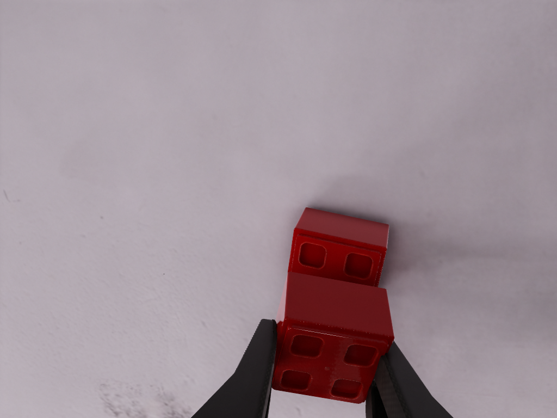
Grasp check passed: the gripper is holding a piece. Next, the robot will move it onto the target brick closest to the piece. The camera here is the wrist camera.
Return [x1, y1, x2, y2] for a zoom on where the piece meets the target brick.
[190, 170, 430, 410]
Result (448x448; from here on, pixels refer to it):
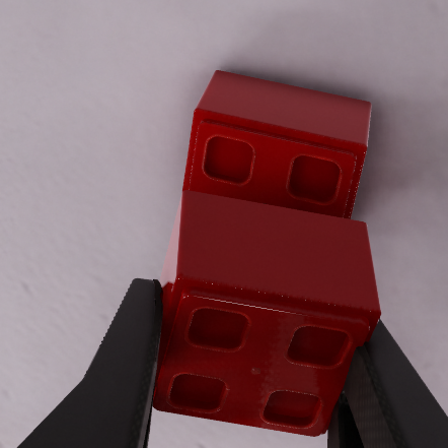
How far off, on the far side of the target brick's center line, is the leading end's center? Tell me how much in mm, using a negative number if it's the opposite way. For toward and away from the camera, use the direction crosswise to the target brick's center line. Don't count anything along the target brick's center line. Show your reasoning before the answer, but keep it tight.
Leading end at (254, 270), target brick at (263, 207)
Gap along the axis ≈ 10.6 mm
Pushed straight on, it lands at (262, 237)
Its miss has a component of 29.8 px farther from the camera
Scale that way ≈ 4.71 px/mm
Offset = 29.8 / 4.71 = 6.3 mm
Answer: 6.3
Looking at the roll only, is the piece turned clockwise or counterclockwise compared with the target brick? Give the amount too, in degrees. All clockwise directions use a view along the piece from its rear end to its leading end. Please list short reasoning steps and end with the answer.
Across its leading end, its midline runs from (165, 254) to (341, 285)
Matched to the target brick, that would run from (164, 260) to (343, 280)
So it's rolled about 5° clockwise
Answer: Clockwise, 5 degrees
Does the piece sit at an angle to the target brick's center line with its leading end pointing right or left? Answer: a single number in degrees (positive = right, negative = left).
-12
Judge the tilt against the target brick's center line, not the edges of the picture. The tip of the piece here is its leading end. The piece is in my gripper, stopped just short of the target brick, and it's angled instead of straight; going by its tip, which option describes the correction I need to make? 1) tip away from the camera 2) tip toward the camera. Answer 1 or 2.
1
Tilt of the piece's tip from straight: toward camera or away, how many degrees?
Toward, 10°
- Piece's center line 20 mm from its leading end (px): (255, 365)
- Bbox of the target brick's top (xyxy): [177, 120, 358, 290]
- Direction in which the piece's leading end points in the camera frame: [0.06, -0.56, 0.82]
